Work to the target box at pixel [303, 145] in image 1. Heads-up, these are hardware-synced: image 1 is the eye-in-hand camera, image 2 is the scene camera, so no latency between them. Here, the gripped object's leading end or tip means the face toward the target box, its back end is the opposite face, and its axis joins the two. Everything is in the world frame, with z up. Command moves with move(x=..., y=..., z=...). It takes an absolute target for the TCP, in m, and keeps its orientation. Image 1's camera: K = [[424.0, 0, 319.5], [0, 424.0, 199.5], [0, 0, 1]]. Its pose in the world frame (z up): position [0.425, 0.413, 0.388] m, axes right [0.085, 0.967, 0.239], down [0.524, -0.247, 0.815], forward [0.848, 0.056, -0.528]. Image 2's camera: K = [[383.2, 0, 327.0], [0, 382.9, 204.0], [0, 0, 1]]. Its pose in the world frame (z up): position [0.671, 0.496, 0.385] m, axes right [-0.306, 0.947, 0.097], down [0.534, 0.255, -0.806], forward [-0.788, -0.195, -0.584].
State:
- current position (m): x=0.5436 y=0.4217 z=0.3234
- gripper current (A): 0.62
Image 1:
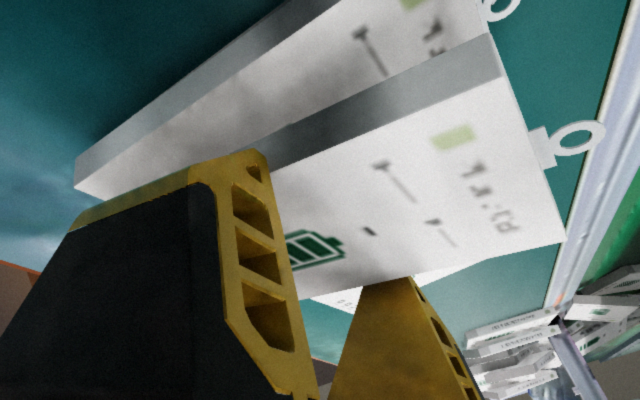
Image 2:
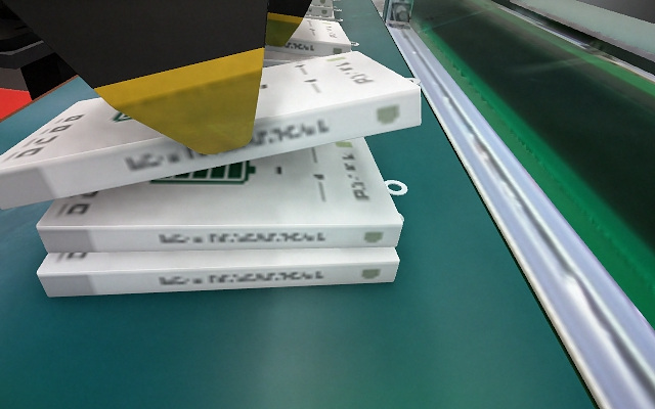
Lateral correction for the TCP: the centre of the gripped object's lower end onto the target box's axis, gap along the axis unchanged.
move(x=0.5368, y=0.4224, z=0.3234)
